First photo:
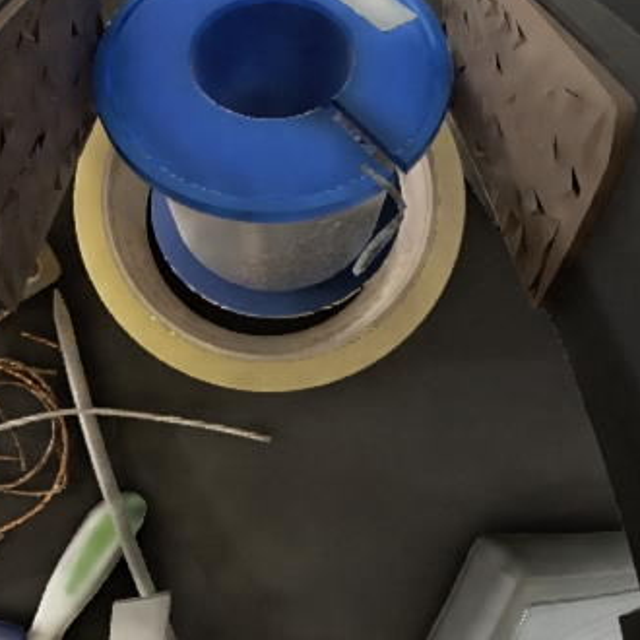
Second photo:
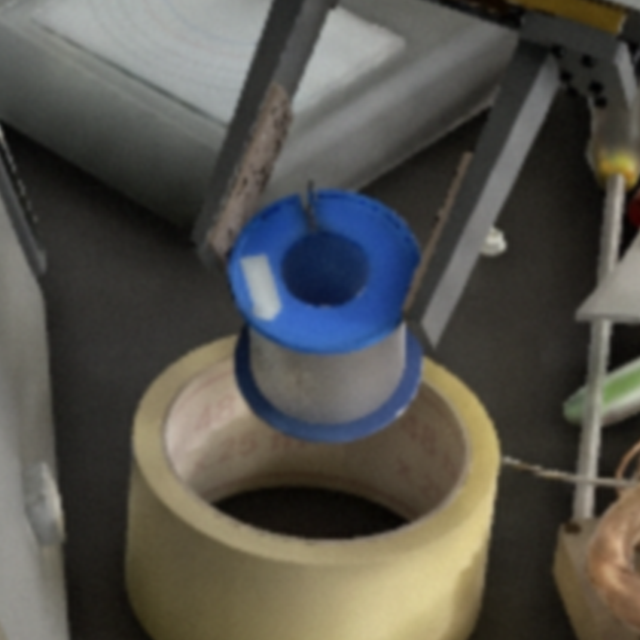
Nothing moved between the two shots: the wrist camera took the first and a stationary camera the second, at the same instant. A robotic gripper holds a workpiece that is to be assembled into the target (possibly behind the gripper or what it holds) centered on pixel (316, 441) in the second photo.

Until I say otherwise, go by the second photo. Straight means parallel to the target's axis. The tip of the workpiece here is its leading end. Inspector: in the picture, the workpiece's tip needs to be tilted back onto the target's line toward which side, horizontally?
Left
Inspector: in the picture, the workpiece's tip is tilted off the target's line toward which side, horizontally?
Right
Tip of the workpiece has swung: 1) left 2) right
2
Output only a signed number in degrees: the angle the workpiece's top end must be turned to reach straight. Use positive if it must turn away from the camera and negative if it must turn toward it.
19
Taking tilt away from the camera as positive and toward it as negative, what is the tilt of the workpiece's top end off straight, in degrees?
-19°
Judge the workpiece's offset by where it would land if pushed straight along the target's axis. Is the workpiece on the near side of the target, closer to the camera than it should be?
No
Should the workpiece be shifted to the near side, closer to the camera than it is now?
Yes
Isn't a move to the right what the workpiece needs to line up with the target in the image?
No
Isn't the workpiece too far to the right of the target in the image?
Yes
